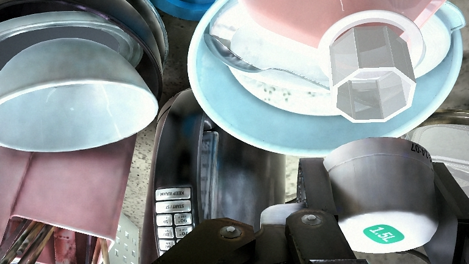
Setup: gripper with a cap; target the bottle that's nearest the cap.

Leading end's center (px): [375, 164]
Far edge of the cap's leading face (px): [380, 189]
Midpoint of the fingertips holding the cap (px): [367, 189]
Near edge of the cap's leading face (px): [370, 136]
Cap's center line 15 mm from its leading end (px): [381, 211]
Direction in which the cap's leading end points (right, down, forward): [0.05, -0.83, 0.55]
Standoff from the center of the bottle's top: 17 mm
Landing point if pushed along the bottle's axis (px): [369, 122]
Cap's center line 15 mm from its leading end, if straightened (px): [382, 208]

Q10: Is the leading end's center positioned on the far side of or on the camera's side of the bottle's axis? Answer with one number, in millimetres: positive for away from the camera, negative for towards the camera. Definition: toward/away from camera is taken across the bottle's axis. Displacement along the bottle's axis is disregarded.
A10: +11

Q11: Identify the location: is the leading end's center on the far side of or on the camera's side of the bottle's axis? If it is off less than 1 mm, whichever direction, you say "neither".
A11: Far side

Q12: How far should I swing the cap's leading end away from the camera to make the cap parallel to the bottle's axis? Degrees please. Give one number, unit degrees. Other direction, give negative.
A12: +6

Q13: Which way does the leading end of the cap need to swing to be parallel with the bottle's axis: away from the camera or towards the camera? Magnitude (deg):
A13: 6° away

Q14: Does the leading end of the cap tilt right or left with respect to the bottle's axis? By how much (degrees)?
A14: 2° right

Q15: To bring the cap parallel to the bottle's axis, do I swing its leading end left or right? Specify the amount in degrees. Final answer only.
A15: 2° left
